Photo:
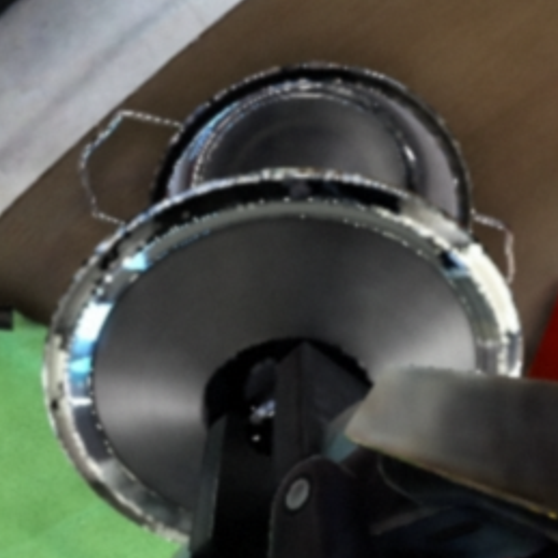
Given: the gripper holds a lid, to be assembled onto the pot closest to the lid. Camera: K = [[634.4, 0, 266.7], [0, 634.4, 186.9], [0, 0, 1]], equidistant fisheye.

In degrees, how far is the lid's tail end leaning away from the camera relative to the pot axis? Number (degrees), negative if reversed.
-1
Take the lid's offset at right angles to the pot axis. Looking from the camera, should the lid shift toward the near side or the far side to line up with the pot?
Near side
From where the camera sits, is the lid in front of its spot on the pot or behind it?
behind
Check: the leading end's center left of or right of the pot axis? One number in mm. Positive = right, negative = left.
-14.7
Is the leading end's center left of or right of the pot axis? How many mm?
Left, 14.7 mm
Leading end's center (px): (287, 398)
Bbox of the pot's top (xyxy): [145, 63, 475, 367]
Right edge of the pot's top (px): (475, 196)
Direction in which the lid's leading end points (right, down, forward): [-0.05, -0.32, 0.94]
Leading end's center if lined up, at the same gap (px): (356, 370)
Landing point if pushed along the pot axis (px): (269, 251)
